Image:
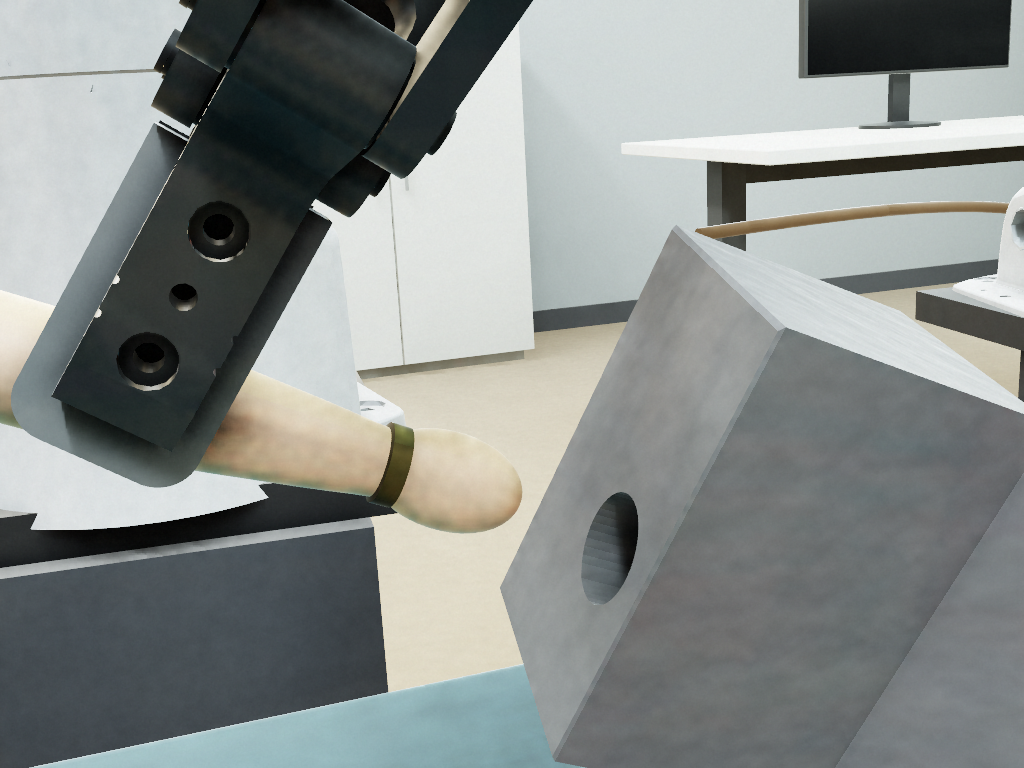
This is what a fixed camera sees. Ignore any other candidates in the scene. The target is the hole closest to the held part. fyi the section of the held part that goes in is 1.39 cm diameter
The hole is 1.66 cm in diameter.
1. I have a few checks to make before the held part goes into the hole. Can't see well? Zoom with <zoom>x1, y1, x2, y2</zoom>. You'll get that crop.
<zoom>170, 138, 800, 768</zoom>
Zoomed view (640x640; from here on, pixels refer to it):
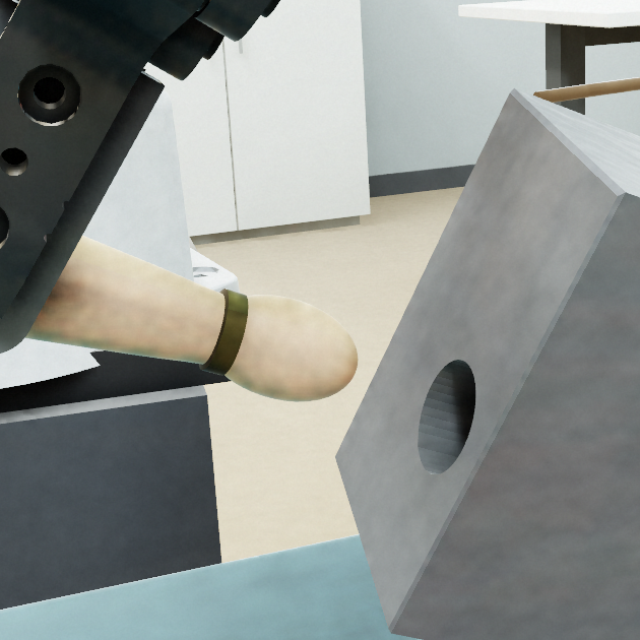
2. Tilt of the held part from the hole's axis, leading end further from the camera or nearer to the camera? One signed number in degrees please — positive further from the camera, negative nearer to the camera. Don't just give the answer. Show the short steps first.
If it were straight, the held part would be seen about 69° from end-on
It's seen about 70° from end-on
Its rear end leans 70 - 69 = 1° further from the camera, so its leading end points nearer to the camera
So: -1
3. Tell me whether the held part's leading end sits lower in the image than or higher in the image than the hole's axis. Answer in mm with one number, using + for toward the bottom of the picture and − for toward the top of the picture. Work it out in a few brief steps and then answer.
Leading end at (353, 368), hole at (445, 416)
Gap along the axis ≈ 15.0 mm
Pushed straight in, it lands at (448, 394)
Its miss has a component of 22.1 px toward the top of the picture
Scale that way ≈ 7.06 px/mm
Offset = 22.1 / 7.06 = 3.1 mm
So: -3.1
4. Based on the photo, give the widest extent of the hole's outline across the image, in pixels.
118
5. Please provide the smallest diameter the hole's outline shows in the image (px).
52
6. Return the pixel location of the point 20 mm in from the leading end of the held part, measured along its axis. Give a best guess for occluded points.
(218, 330)
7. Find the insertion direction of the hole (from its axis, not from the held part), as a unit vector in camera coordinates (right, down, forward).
[0.90, 0.28, 0.33]
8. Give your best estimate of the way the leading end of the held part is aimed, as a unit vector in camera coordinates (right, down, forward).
[0.90, 0.28, 0.32]
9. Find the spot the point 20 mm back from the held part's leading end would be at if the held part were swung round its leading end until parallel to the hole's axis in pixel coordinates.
(218, 330)
